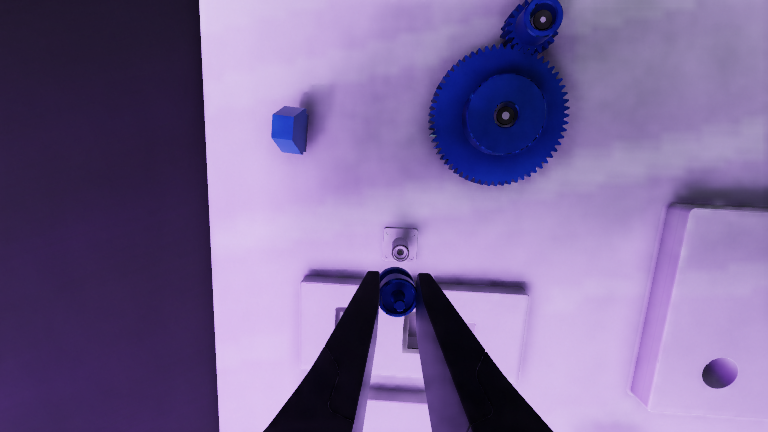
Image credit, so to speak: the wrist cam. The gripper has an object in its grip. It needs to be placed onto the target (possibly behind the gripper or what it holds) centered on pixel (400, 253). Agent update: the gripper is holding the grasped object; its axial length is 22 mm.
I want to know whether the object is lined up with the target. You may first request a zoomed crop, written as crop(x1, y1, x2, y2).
crop(360, 230, 470, 340)
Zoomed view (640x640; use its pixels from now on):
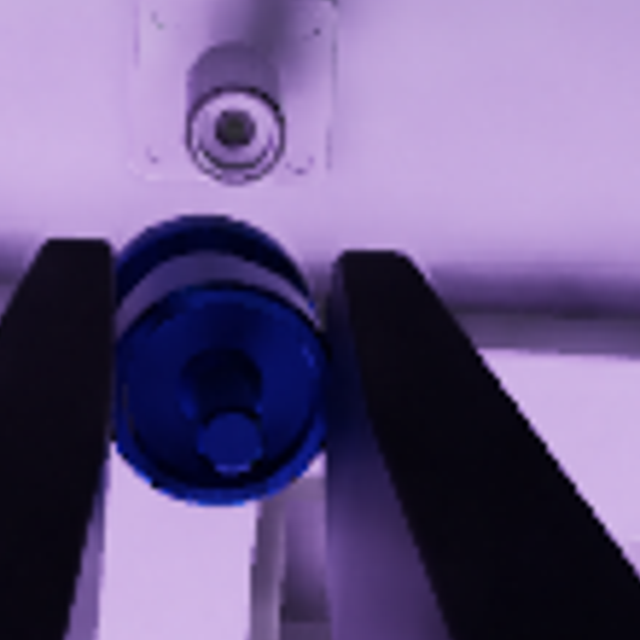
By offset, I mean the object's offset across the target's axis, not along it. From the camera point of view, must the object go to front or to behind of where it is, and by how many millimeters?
To front, 3.3 mm
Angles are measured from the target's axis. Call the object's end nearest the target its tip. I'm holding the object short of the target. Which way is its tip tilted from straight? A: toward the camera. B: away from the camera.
B
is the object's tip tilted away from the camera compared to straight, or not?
yes
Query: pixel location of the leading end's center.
(202, 319)
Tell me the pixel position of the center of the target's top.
(235, 136)
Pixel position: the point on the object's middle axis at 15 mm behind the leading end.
(221, 396)
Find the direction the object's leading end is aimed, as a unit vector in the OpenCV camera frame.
[-0.04, -0.09, 1.00]
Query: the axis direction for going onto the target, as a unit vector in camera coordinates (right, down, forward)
[0.04, -0.17, 0.98]
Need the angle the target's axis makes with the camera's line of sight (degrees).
17
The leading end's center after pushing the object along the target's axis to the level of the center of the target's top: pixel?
(204, 176)
